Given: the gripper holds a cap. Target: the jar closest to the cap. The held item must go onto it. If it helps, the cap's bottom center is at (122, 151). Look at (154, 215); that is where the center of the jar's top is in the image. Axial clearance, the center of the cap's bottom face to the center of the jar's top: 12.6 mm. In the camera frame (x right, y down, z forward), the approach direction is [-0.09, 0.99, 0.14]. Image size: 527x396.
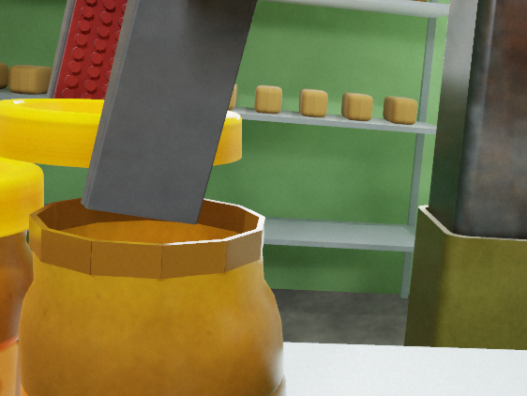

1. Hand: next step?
Move the cap 8.0 mm right and 16.4 mm toward the camera. Then push it straight on.
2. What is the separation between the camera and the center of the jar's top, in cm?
16.7 cm
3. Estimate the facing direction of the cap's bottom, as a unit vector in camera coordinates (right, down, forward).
[-0.07, 0.99, 0.14]
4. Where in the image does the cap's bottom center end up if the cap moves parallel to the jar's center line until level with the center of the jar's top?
(120, 200)
